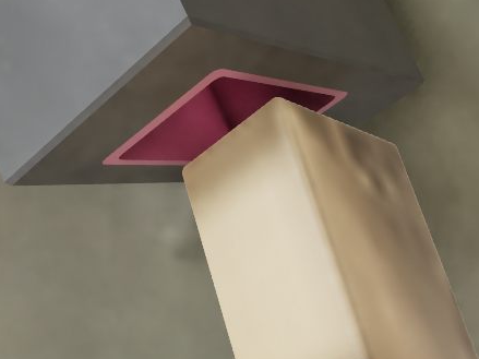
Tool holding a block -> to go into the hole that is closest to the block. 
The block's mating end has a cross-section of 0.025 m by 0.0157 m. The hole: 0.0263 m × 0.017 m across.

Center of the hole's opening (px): (234, 125)
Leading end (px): (293, 154)
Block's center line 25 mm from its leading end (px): (363, 345)
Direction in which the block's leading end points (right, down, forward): [-0.31, -0.91, 0.29]
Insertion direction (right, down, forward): [-0.42, -0.90, 0.10]
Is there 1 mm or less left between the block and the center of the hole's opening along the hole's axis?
No
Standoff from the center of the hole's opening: 0.0067 m
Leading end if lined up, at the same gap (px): (257, 173)
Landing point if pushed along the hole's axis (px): (270, 105)
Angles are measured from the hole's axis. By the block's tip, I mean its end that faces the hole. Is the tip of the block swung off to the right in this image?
Yes.
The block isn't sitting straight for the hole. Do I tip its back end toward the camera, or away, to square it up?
Away
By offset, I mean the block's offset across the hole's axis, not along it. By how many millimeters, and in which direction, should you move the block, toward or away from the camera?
0.7 mm away from the camera
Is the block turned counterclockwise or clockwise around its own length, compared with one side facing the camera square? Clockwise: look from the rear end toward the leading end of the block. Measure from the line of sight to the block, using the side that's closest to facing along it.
Counterclockwise
